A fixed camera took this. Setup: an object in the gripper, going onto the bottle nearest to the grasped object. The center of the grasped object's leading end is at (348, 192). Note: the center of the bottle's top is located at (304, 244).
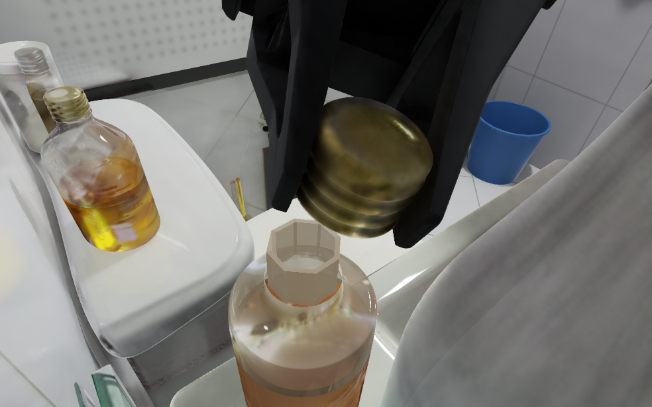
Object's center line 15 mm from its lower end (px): (373, 143)
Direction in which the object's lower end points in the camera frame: [-0.31, 0.64, 0.71]
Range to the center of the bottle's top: 10.9 cm
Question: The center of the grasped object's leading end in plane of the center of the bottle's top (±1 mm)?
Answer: No
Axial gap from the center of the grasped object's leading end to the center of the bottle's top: 21.8 mm
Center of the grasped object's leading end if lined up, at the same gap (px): (306, 181)
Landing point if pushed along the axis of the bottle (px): (340, 254)
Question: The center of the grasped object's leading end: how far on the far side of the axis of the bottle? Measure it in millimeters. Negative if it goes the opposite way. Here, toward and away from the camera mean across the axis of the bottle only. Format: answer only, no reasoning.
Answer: -2.8
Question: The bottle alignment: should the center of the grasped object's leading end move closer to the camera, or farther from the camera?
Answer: Farther
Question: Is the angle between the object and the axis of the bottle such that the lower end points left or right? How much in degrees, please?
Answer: Left, 15 degrees
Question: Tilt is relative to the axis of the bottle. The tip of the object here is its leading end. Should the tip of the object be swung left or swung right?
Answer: It should be swung right.
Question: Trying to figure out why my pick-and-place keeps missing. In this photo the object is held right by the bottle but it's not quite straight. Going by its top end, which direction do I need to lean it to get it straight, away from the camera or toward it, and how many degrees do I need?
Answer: Away from the camera, 6°
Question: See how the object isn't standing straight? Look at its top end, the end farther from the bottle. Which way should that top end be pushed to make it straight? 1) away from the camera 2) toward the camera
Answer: 1
